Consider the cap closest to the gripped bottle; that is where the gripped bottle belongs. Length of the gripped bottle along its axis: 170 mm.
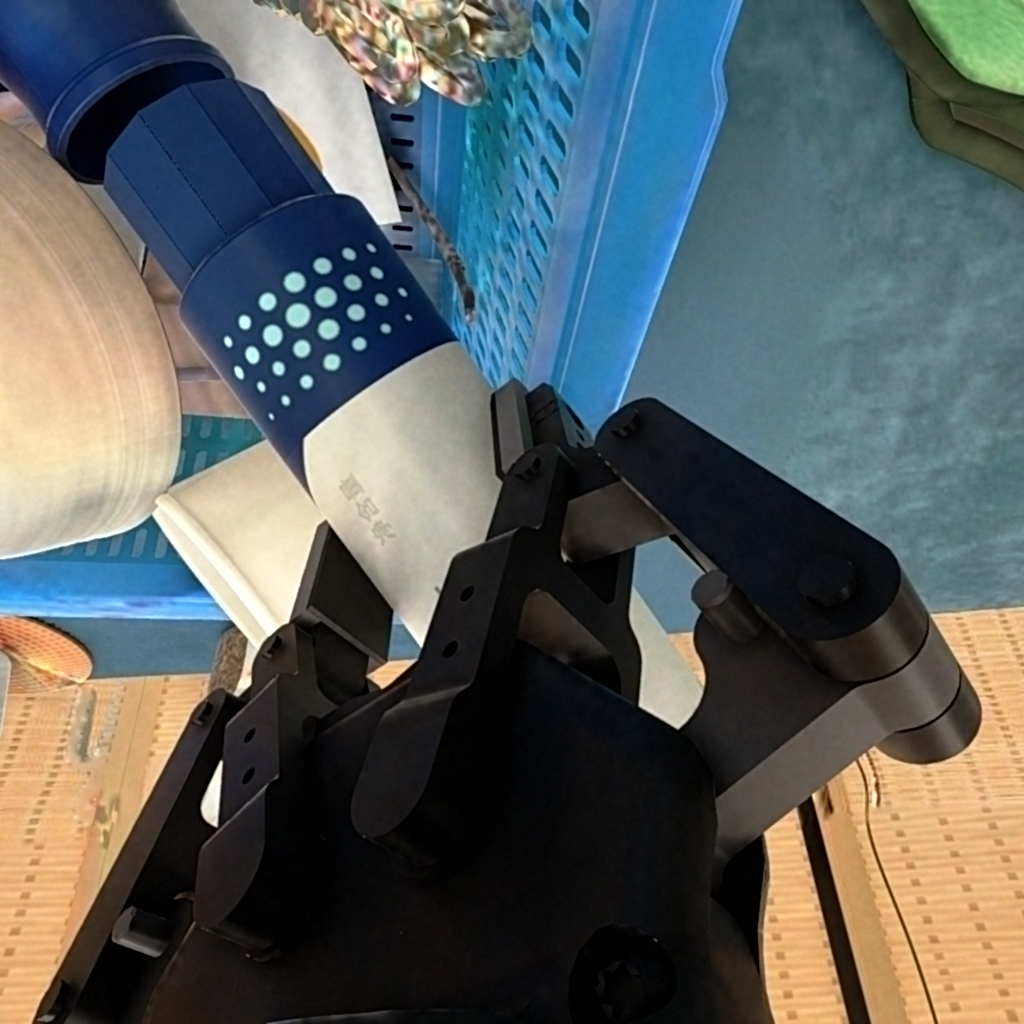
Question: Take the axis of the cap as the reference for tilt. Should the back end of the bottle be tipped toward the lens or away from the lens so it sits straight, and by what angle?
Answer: Away from the lens, 8.2°

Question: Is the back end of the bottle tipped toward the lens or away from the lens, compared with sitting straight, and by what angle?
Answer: Toward the lens, 8.2°

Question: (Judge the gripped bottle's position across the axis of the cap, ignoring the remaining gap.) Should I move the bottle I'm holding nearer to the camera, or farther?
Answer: I should move it farther.

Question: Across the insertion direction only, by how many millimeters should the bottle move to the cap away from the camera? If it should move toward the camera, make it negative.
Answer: +18.1 mm
